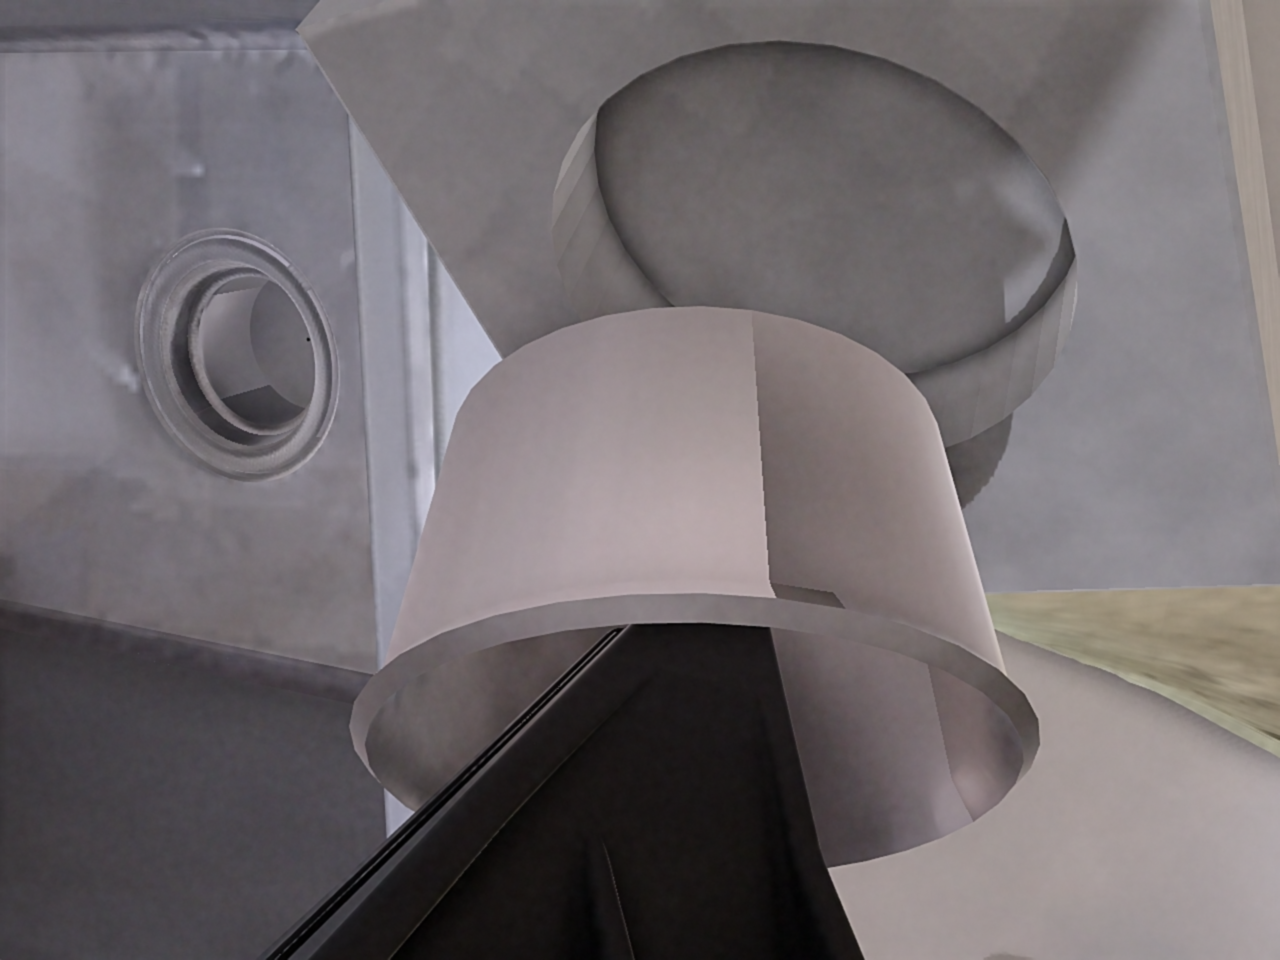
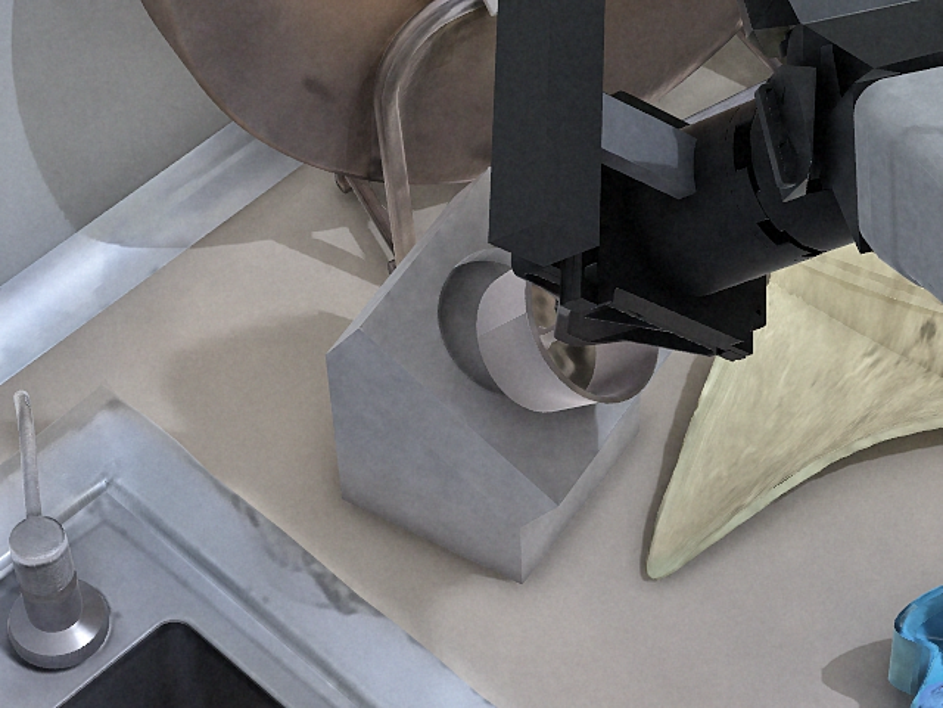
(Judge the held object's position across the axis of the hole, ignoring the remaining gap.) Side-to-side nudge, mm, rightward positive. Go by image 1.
4.6 mm
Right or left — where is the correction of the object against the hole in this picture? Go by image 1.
Right
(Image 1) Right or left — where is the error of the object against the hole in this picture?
Left
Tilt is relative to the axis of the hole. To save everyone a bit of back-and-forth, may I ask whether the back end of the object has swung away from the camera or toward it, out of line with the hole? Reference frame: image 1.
Away
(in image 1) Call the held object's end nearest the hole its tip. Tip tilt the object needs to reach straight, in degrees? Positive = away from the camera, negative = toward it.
+4°
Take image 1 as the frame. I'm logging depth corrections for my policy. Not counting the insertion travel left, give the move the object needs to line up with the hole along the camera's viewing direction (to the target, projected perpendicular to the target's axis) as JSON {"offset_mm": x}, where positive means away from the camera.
{"offset_mm": -13.7}
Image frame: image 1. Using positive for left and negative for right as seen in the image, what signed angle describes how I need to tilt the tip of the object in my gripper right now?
-16°
